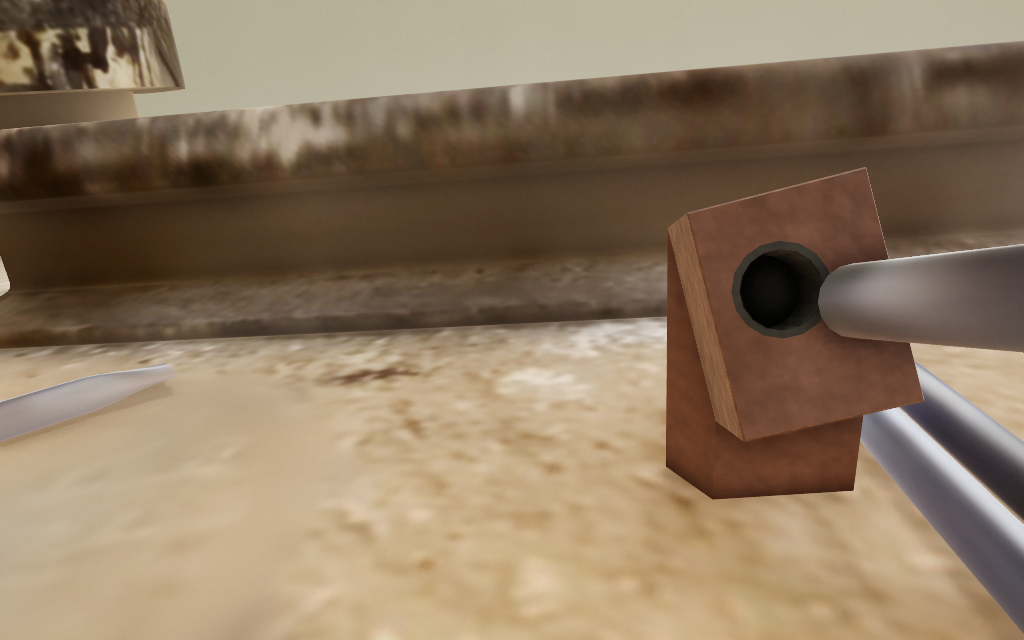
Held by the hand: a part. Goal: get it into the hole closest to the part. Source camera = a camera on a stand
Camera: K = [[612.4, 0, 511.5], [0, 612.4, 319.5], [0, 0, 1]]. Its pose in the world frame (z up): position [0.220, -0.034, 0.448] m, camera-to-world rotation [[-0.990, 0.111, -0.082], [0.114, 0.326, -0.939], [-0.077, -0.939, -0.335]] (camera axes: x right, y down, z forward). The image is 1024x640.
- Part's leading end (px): (853, 300)
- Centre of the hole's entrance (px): (781, 289)
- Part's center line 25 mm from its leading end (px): (988, 298)
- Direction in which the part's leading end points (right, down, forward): [-0.05, -0.02, 1.00]
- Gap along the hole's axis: 8 mm
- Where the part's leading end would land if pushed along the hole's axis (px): (830, 301)
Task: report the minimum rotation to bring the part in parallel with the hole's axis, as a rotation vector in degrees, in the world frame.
[1, 2, -7]
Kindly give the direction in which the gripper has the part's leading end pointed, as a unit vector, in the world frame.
[-0.04, -0.95, -0.31]
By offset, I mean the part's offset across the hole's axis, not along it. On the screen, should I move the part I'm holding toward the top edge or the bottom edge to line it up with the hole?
top
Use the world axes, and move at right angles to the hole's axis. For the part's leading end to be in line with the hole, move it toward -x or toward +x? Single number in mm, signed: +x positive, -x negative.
7
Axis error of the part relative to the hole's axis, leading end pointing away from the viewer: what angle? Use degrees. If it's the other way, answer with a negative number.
-7.7
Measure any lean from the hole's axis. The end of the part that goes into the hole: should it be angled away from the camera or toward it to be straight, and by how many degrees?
Away from the camera, 7.7°
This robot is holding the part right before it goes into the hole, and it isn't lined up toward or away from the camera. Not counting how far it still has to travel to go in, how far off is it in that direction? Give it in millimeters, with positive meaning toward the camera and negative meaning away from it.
-8 mm
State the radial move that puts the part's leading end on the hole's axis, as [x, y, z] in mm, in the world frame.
[7.5, -2.2, 2.3]
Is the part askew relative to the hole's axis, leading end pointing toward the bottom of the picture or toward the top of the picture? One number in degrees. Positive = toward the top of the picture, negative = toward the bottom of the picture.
0.8
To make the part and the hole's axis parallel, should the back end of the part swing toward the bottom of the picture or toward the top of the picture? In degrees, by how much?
Up, 0.8°
